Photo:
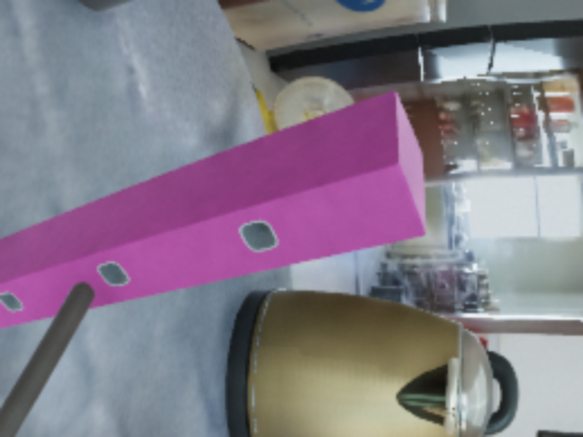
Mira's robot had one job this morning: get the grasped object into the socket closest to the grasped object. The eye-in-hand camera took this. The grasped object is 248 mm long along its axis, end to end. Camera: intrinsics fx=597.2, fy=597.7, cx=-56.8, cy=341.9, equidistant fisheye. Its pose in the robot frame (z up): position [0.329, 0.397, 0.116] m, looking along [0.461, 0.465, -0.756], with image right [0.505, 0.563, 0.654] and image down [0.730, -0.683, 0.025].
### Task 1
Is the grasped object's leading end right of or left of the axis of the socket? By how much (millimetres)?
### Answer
5 mm left
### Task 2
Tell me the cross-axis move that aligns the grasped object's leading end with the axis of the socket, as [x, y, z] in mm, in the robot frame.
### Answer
[4.9, 0.3, 1.6]
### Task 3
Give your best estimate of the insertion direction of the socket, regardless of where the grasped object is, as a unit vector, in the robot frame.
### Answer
[-0.07, 1.00, 0.00]
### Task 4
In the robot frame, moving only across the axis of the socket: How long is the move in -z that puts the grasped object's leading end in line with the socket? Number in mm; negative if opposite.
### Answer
-2
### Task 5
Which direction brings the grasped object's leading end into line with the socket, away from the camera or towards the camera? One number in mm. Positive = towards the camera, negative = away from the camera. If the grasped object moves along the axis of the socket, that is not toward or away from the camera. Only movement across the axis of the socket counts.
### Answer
-2
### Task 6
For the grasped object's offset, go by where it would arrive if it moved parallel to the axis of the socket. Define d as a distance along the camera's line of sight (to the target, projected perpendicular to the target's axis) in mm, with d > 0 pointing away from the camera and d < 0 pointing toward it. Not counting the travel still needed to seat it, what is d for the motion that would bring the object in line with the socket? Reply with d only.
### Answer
2
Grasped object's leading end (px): (85, 288)
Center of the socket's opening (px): (113, 274)
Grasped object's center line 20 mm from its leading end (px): (52, 345)
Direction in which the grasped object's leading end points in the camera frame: [0.52, -0.74, 0.43]
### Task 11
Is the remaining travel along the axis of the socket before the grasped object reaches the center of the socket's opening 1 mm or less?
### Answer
No
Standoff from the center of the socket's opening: 11 mm
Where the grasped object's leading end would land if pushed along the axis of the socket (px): (101, 261)
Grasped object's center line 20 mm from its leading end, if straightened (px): (52, 345)
